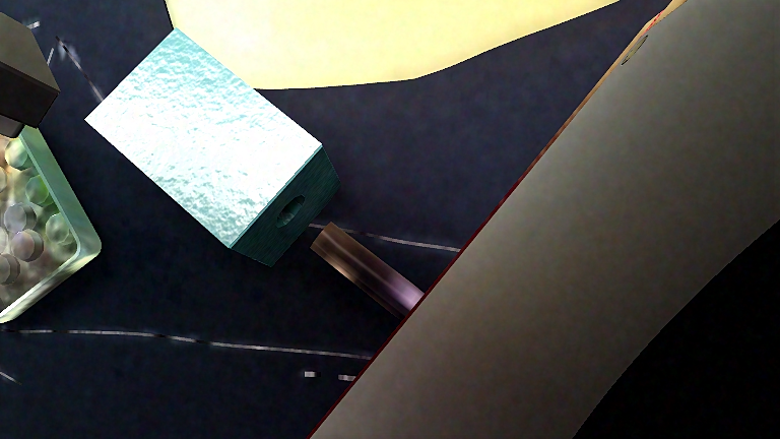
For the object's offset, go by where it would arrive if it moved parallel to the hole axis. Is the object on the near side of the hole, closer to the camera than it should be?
Yes

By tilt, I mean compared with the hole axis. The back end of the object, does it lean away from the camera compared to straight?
Yes
